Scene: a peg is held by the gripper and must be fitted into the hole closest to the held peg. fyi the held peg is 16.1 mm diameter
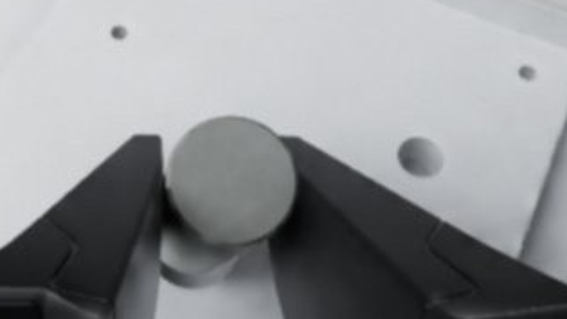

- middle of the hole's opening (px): [193, 245]
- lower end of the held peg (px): [193, 230]
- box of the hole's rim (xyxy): [149, 204, 238, 287]
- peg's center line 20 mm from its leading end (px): [205, 215]
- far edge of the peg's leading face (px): [195, 188]
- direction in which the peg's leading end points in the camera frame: [-0.05, 0.18, 0.98]
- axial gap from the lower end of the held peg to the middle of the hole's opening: 6.2 mm
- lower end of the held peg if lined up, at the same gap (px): [194, 233]
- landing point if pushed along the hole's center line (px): [192, 242]
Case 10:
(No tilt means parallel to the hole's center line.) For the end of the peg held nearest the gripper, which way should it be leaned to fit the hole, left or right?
left
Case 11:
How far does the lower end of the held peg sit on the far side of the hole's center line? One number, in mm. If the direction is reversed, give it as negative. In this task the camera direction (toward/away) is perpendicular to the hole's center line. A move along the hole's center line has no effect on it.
+0.5
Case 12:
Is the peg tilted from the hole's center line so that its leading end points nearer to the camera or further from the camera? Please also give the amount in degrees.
15° further
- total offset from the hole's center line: 0.6 mm
